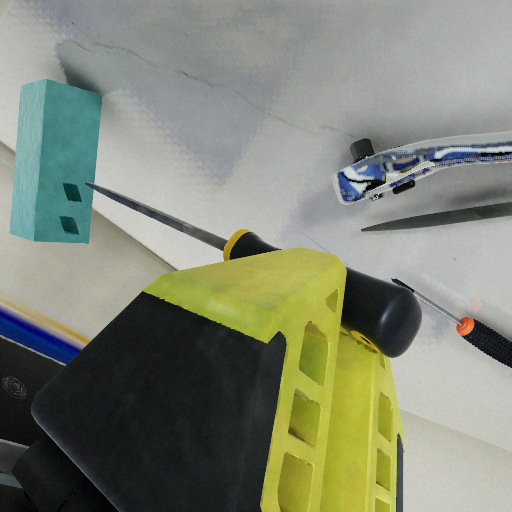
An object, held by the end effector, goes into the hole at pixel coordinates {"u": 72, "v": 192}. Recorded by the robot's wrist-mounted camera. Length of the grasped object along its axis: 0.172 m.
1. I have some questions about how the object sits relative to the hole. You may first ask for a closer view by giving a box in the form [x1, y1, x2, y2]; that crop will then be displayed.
[10, 140, 110, 240]
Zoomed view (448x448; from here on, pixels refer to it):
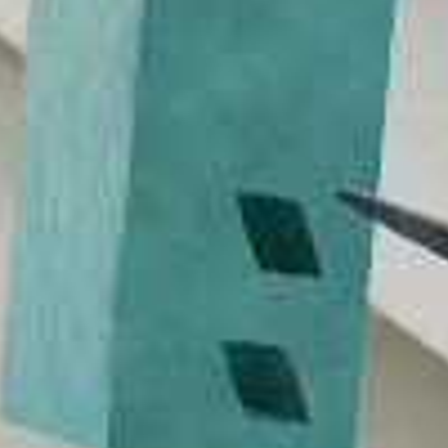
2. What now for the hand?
Tilt the object's tail end 9° up in the image, pivoting on its leading end. Move the object 6 mm down in the image and 5 mm farther from the camera. Then slide it straight in.
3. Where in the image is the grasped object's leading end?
(340, 192)
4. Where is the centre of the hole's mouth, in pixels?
(279, 235)
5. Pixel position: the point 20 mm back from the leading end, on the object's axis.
(423, 230)
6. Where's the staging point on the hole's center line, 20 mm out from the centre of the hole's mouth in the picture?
(359, 246)
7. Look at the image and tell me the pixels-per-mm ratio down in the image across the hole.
8.6
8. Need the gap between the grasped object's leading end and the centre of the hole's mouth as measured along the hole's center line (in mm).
25 mm
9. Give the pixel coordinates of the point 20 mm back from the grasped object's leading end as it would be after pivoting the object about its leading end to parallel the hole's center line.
(433, 200)
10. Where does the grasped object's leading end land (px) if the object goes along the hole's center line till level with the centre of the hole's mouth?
(241, 183)
